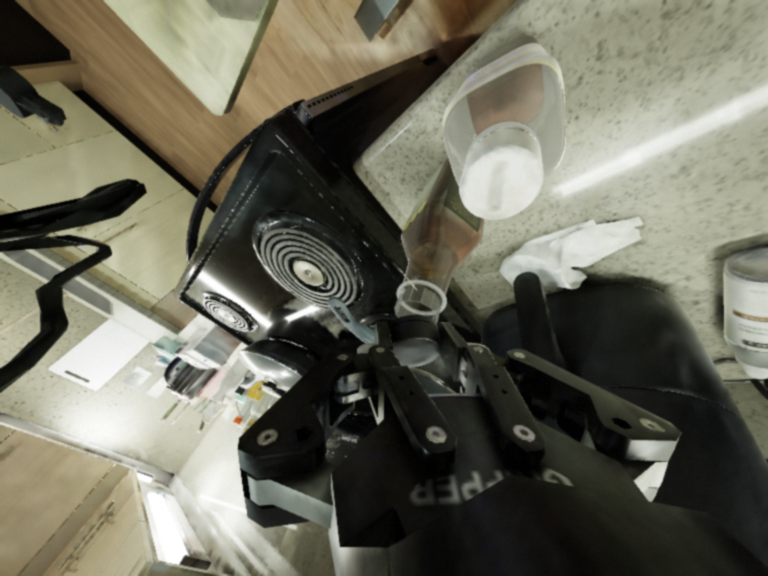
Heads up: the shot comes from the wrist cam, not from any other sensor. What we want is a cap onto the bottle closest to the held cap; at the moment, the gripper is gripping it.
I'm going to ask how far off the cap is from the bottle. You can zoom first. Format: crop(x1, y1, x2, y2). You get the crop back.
crop(370, 270, 470, 370)
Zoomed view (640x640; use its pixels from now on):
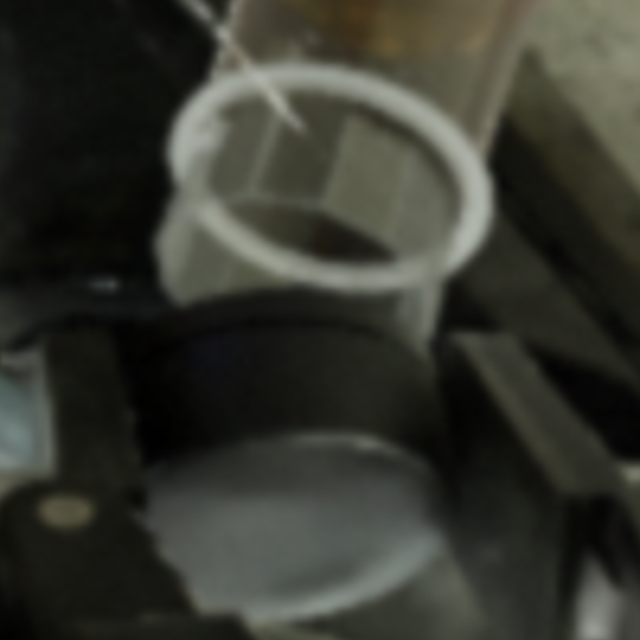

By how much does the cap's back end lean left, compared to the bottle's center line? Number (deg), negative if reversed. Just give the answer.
-21

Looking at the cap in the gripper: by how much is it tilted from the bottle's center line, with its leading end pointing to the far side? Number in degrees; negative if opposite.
6

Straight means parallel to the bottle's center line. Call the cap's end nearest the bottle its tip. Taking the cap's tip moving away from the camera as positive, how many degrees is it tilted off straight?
6°

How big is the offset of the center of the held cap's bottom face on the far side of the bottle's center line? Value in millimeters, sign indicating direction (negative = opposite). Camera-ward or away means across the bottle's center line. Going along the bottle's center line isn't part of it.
2.5

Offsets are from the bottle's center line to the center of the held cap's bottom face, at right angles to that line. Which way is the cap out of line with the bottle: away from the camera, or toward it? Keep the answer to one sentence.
It is out of line away from the camera.
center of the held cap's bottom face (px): x=258, y=393
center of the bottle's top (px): x=292, y=288
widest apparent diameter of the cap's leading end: 349 px
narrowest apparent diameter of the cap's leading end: 200 px
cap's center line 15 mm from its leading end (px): x=277, y=511
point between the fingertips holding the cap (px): x=266, y=415
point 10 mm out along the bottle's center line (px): x=270, y=358
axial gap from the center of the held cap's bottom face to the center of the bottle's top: 13.1 mm
